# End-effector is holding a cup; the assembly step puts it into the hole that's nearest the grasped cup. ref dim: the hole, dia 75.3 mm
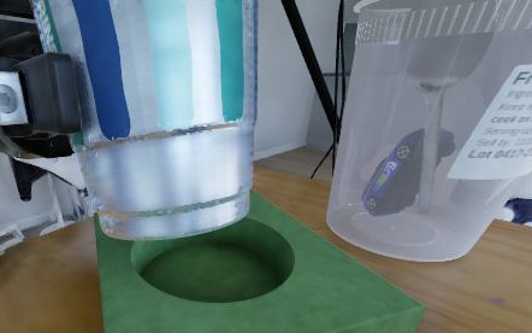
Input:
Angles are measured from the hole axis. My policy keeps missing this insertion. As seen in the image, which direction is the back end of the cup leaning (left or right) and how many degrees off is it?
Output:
Left, 7 degrees
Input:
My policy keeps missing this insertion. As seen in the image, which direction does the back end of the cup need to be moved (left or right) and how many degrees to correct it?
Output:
Right, 7 degrees
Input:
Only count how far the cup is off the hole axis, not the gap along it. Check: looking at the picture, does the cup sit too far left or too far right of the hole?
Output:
Too far left
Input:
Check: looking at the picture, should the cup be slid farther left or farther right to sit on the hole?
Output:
Farther right
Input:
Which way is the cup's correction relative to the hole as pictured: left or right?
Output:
Right
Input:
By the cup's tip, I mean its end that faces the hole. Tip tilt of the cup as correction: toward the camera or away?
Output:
As correction, the tip should be tilted 13° away from the camera.
